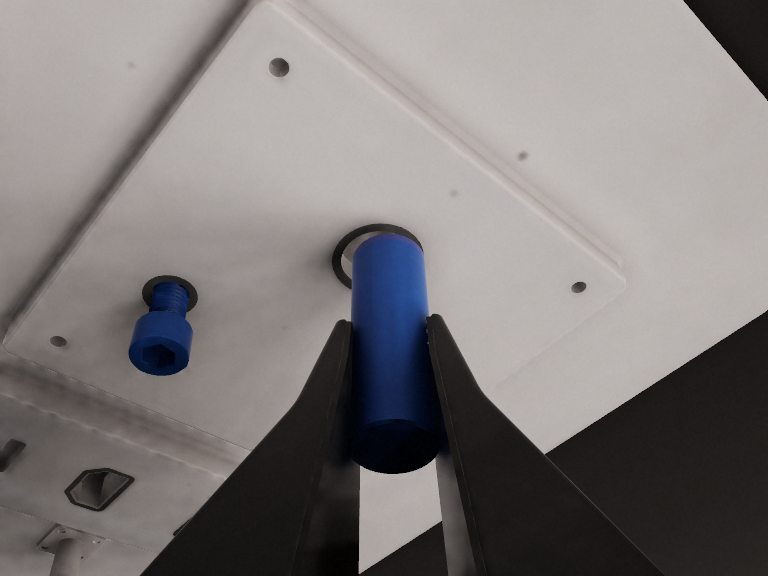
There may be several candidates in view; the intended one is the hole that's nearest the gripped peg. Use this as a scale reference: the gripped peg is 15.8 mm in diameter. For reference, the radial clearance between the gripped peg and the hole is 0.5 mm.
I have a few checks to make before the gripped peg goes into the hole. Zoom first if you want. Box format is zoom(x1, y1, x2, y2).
zoom(180, 120, 620, 560)
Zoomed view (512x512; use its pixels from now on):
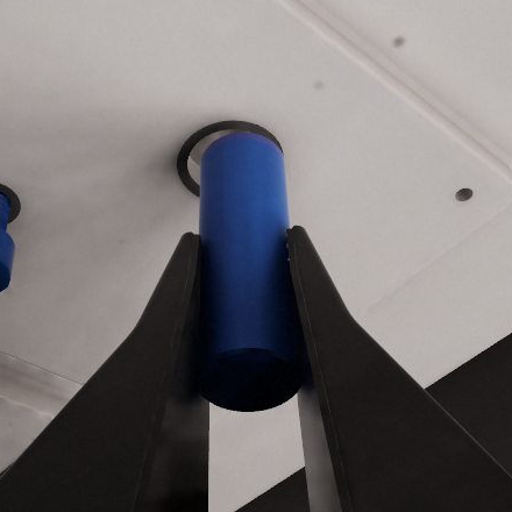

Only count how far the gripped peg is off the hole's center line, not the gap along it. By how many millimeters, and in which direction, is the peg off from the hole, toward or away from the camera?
4.9 mm toward the camera

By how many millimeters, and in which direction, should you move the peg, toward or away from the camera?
4.9 mm away from the camera

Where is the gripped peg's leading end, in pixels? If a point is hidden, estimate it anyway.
[242, 163]

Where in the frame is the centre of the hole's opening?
[230, 163]

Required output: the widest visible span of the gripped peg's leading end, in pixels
84 px

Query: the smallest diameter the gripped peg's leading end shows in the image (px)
63 px

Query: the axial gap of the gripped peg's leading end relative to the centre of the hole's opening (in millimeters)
6.2 mm

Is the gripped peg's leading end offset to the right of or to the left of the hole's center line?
Right

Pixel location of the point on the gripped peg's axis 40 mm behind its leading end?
[247, 333]

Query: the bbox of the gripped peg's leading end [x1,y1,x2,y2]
[200, 130, 284, 194]

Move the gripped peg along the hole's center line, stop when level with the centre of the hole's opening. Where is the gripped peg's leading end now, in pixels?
[239, 143]

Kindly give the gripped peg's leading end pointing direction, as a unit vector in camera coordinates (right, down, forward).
[-0.01, -0.68, 0.73]
